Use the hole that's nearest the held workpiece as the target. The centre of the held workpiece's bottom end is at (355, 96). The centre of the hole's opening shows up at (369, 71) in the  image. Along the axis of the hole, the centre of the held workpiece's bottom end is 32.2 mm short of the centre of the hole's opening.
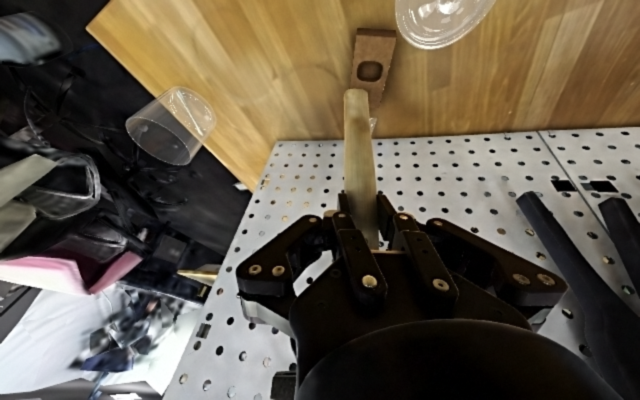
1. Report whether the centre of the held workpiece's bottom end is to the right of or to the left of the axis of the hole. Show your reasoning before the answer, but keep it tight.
Leading end at (355, 96), hole at (369, 71)
Gap along the axis ≈ 32.2 mm
Pushed straight in, it lands at (357, 83)
Its miss has a component of 11.4 px to the left
Scale that way ≈ 0.82 px/mm
Offset = 11.4 / 0.82 = 13.9 mm
Answer: Left
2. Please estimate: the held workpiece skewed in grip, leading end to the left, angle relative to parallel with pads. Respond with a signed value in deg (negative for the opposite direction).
-1
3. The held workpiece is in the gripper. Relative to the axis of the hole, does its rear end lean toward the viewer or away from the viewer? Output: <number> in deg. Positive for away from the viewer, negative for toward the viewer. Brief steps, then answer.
If it were straight, the held workpiece would be seen about 26° from end-on
It's seen about 36° from end-on
Its rear end leans 36 - 26 = 10° away from the viewer, so its leading end points toward the viewer
Answer: 10
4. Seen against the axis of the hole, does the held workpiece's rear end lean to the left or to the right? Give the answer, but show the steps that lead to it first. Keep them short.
Leading end at (355, 96)
50 mm back along its center line: (356, 126)
If it were straight, that would be at (352, 120)
The difference has a component of 4.8 px to the right
At about 0.97 px/mm, that's 4.8 / 0.97 = 4.9 mm
Its rear end leans asin(4.9 / 50) = 6° that way, so its leading end points to the left
Answer: Right
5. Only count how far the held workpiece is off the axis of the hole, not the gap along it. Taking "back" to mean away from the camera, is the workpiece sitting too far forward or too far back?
too far back
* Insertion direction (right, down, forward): [0.17, -0.80, 0.58]
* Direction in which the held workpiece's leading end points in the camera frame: [0.05, -0.89, 0.46]
